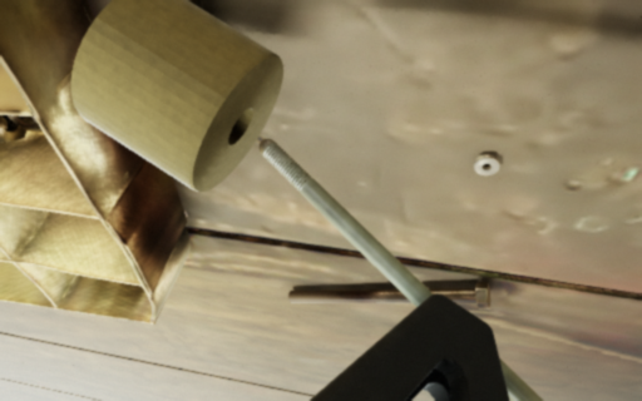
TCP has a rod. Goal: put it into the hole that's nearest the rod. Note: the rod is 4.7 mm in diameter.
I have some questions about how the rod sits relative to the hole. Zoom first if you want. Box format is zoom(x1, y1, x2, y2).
zoom(190, 80, 340, 230)
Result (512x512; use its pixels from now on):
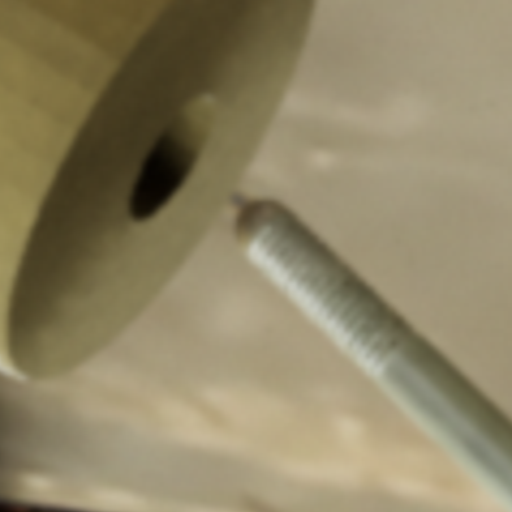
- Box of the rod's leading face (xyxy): [224, 189, 269, 234]
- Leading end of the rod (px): (246, 212)

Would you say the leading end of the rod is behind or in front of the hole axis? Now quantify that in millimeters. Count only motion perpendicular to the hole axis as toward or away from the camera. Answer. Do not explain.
Behind, 3.9 mm

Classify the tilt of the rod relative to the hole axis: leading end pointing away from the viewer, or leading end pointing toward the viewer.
Away
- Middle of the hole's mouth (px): (173, 158)
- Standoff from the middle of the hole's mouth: 5.5 mm
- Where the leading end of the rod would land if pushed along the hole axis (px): (183, 172)
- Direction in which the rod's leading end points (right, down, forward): [-0.70, -0.68, 0.22]
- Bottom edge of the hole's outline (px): (134, 221)
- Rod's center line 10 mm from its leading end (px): (341, 303)
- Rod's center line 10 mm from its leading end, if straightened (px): (363, 284)
